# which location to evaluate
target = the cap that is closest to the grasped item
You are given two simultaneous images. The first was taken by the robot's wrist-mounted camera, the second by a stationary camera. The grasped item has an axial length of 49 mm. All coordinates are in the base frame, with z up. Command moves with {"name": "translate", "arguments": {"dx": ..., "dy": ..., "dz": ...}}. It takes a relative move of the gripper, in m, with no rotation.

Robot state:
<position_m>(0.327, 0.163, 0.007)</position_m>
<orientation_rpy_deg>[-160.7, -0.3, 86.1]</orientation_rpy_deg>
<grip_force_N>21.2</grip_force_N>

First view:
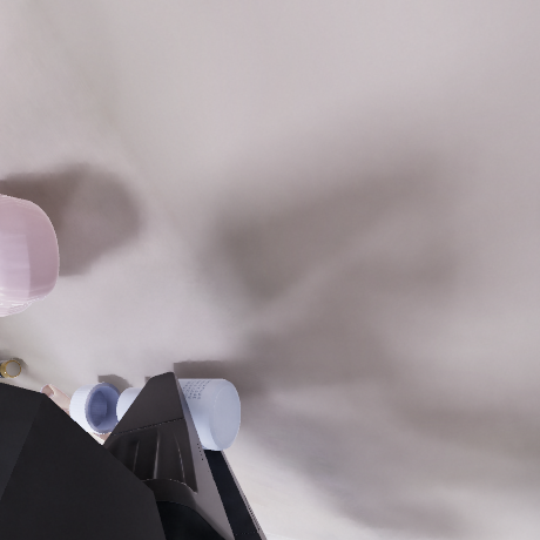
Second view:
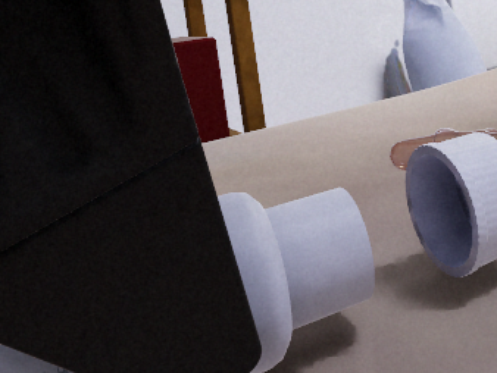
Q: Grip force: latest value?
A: 21.2 N
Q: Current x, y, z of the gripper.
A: (0.327, 0.163, 0.007)
